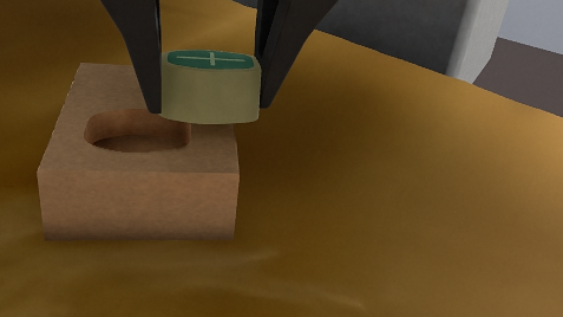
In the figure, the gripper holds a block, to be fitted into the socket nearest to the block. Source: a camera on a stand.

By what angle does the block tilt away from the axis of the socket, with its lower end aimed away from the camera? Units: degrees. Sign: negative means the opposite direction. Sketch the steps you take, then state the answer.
Lower end at (208, 109)
10 mm back along its center line: (210, 78)
If it were straight, that would be at (210, 81)
The difference has a component of 2.7 px away from the camera
At about 1.53 px/mm, that's 2.7 / 1.53 = 1.8 mm
Its top leans asin(1.8 / 10) = 10° that way, so its lower end points toward the camera
So: -10
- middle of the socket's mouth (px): (139, 129)
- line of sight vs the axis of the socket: 58 degrees
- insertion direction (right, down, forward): [-0.15, 0.85, 0.50]
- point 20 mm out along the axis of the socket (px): (138, 70)
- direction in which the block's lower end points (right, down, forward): [-0.11, 0.93, 0.34]
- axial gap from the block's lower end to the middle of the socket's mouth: 7.5 mm
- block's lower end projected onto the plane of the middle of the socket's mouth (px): (207, 130)
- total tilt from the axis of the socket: 10 degrees
